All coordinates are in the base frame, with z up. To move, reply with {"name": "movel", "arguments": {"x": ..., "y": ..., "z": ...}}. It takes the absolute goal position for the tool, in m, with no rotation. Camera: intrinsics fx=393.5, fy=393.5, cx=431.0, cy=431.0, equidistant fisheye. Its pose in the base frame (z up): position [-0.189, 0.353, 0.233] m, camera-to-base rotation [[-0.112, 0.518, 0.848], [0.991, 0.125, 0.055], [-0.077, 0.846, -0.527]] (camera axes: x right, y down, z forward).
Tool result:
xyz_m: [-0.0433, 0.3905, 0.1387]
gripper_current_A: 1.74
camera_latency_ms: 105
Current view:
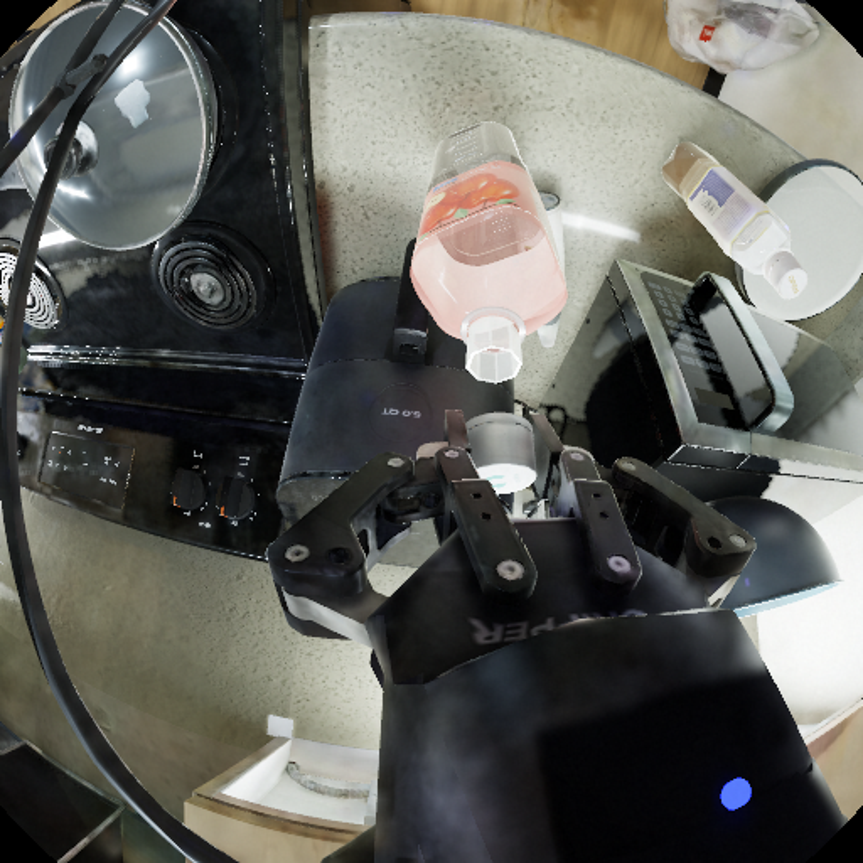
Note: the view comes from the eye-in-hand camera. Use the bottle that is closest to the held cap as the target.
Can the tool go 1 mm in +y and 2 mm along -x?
{"name": "movel", "arguments": {"x": -0.0453, "y": 0.3915, "z": 0.1387}}
